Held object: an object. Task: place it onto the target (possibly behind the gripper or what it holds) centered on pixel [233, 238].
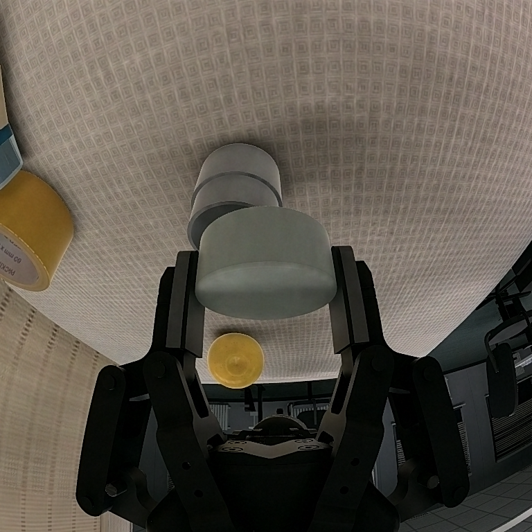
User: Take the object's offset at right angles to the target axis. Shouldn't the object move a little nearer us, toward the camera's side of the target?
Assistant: No

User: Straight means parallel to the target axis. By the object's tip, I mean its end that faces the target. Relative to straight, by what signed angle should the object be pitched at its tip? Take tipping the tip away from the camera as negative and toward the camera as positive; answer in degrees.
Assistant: -9°
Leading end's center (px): x=264, y=248
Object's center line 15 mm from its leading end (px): x=265, y=282
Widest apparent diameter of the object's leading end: 128 px
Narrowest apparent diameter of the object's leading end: 71 px
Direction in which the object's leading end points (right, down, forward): [-0.02, -0.88, 0.48]
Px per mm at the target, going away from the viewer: 1.4
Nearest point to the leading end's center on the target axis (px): x=231, y=265
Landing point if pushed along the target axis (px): x=264, y=220
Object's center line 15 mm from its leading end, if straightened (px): x=265, y=279
